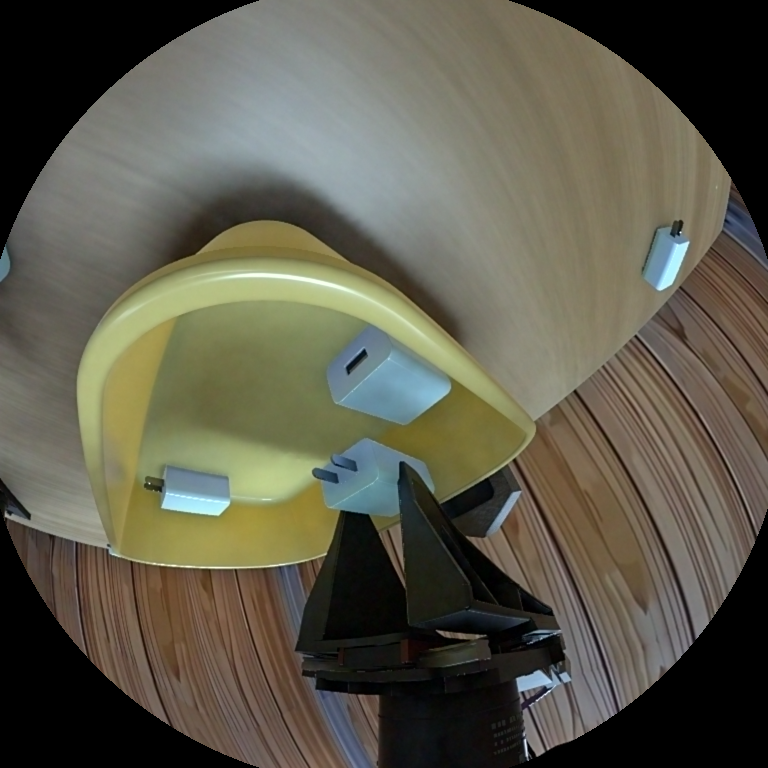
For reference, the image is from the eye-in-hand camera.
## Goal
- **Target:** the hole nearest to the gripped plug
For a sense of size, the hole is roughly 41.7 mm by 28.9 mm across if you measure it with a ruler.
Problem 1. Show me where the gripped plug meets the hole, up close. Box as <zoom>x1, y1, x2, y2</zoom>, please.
<zoom>280, 310, 530, 560</zoom>
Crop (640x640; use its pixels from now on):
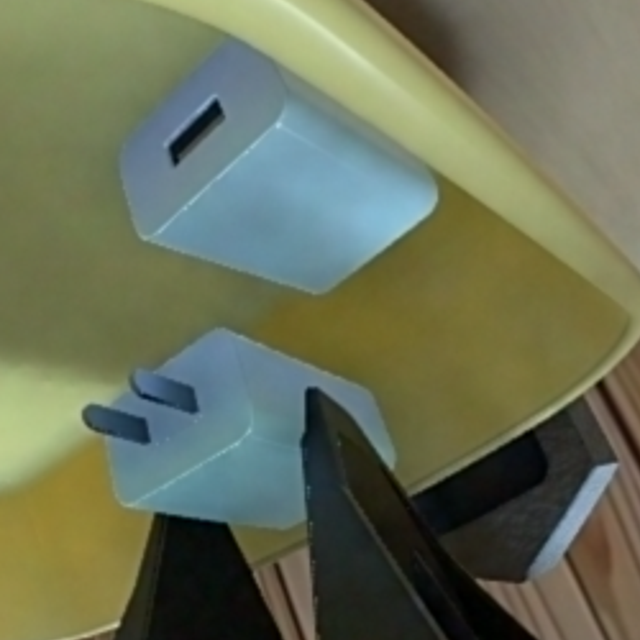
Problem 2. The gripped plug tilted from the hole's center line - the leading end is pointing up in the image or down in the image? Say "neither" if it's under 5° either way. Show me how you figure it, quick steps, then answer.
Leading end at (321, 459)
50 mm back along its center line: (160, 416)
If it were straight, that would be at (153, 455)
The difference has a component of 39.0 px up in the image
At about 5.56 px/mm, that's 39.0 / 5.56 = 7.0 mm
Its back end leans asin(7.0 / 50) = 8° that way, so its leading end points down in the image
=> Down
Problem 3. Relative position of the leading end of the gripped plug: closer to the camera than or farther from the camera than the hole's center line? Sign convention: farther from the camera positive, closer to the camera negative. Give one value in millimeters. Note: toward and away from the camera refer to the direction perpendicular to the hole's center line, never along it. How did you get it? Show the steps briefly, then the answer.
Leading end at (321, 459), hole at (466, 465)
Gap along the axis ≈ 44.9 mm
Pushed straight in, it lands at (415, 457)
Its miss has a component of 51.0 px farther from the camera
Scale that way ≈ 3.27 px/mm
Offset = 51.0 / 3.27 = 15.6 mm
=> 15.6
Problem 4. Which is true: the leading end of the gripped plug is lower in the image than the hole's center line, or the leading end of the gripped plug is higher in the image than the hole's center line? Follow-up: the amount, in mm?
Higher, 3.0 mm
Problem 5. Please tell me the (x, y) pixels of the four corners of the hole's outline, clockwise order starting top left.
(386, 454), (507, 380), (555, 475), (425, 544)
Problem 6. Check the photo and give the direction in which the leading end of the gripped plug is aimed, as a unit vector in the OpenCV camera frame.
[0.62, 0.42, 0.66]
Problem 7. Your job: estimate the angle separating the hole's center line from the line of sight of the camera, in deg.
24°
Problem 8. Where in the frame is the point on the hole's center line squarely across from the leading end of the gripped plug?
(380, 471)
